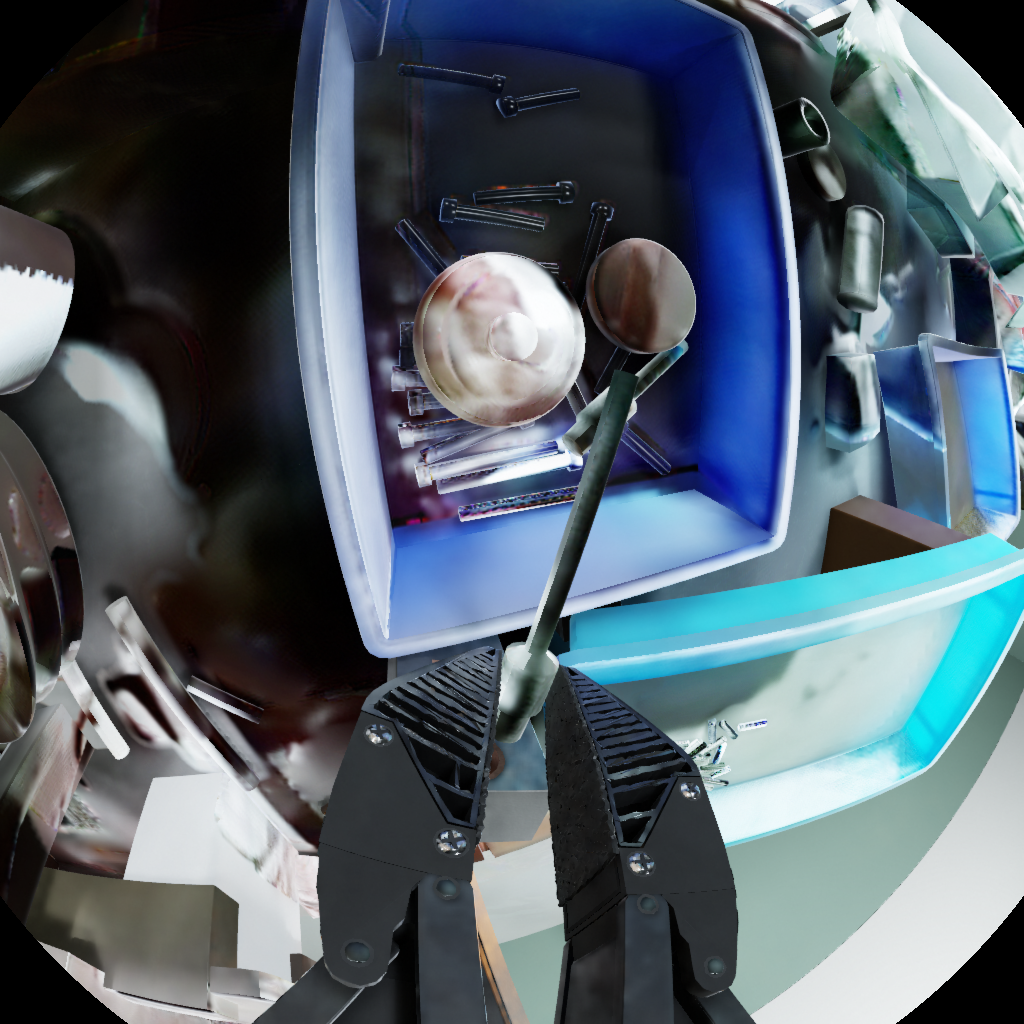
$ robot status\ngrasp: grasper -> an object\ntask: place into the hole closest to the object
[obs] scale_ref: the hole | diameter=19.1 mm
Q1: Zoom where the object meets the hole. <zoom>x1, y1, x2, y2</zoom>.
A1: <zoom>380, 560, 680, 860</zoom>
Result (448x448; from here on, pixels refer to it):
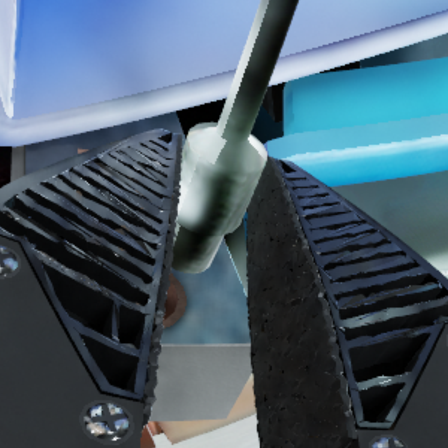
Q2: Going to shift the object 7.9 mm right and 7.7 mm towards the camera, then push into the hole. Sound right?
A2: Not yet. That move goes the wrong way. Move the object 7.9 mm left and 7.7 mm towards the camera. Then push it straight in.
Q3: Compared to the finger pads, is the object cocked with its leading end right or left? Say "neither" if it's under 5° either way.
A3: neither
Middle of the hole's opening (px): (133, 291)
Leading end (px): (185, 255)
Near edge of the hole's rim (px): (121, 321)
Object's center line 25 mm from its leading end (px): (219, 166)
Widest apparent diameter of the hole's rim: 91 px
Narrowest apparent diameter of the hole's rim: 60 px
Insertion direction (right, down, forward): [-0.26, 0.94, 0.22]
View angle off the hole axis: 46°
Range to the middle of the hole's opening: 14.5 cm
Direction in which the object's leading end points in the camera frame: [-0.27, 0.93, 0.25]
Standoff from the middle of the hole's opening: 8.0 mm
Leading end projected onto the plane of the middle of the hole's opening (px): (176, 280)
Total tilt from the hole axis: 2°
